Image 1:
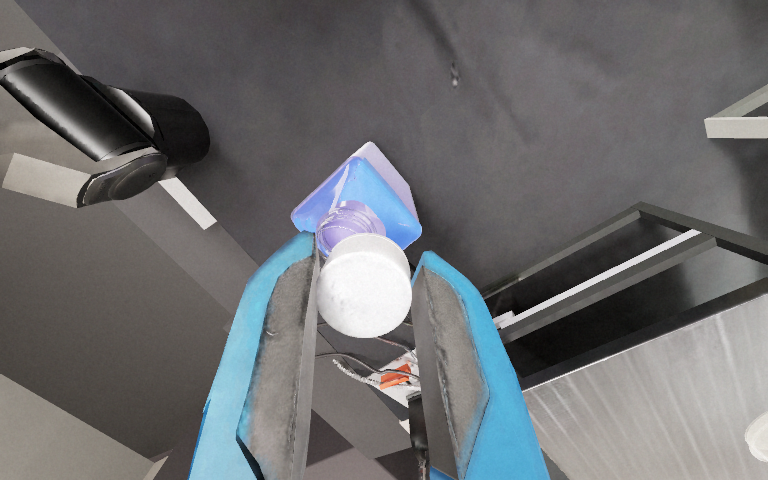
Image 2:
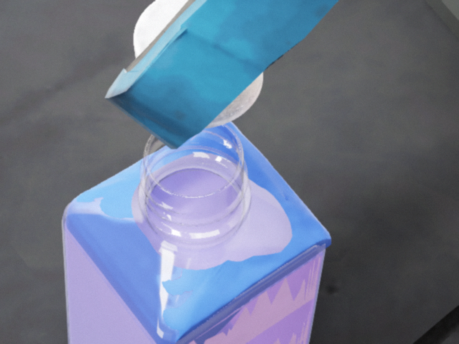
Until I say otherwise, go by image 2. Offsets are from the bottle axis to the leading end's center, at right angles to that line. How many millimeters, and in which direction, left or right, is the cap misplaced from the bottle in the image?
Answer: 0.9 mm, right
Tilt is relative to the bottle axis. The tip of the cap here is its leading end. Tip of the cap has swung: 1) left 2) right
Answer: 2
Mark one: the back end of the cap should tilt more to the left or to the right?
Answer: right
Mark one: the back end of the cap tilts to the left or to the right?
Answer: left
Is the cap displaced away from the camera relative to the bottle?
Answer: Yes
